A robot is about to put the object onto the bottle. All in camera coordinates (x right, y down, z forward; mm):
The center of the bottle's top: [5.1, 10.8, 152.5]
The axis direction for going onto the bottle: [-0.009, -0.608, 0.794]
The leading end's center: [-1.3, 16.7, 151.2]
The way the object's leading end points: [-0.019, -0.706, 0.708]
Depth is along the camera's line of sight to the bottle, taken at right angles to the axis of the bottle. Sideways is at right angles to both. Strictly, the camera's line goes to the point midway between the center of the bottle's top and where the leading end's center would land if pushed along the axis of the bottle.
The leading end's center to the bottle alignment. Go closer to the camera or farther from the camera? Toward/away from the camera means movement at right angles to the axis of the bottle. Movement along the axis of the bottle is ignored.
Closer
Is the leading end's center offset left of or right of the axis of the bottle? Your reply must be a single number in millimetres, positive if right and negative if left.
-6.6
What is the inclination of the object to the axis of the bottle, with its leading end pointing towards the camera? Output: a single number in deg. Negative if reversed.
7
